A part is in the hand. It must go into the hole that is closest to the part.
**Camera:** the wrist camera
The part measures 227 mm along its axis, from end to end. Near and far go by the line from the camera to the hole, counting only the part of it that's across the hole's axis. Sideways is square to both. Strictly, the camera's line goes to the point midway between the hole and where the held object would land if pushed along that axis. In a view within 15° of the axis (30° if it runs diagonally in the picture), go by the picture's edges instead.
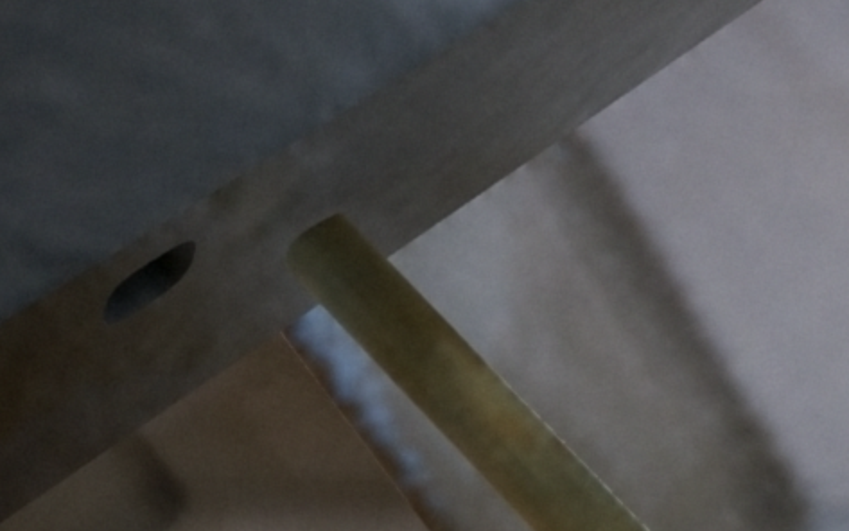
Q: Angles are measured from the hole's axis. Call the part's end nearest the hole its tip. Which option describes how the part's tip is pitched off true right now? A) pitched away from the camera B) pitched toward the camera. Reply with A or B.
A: A
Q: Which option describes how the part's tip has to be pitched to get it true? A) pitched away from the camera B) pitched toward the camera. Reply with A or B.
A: B
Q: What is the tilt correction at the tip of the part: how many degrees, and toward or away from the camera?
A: 5° toward the camera
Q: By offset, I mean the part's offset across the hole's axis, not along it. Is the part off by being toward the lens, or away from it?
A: Away from the lens, 7.7 mm.
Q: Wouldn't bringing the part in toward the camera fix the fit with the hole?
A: Yes
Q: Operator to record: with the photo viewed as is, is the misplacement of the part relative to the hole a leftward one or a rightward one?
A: Rightward
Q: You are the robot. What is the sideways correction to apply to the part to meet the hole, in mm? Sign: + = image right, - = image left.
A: -7.8 mm
